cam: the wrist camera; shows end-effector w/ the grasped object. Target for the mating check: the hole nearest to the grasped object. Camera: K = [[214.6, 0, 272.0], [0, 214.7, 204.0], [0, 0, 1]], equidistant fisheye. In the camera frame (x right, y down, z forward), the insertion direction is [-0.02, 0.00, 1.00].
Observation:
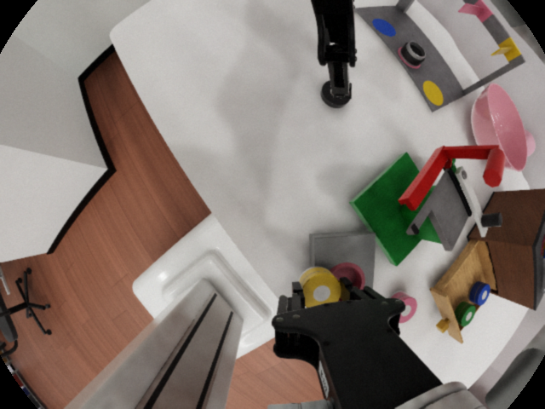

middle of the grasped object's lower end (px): (315, 283)
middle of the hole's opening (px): (344, 284)
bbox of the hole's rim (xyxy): [325, 266, 361, 302]
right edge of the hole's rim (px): (361, 283)
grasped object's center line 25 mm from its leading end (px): (321, 292)
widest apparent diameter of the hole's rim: 39 px
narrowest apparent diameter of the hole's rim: 33 px
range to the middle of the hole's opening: 23.9 cm
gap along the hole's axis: 0.0037 m
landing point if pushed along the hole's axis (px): (315, 282)
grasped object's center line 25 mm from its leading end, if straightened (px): (321, 292)
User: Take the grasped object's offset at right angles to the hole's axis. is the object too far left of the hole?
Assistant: yes
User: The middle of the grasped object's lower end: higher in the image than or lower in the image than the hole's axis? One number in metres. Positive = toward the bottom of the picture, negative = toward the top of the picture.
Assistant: -0.0054
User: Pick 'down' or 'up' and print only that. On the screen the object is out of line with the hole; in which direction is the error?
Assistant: up
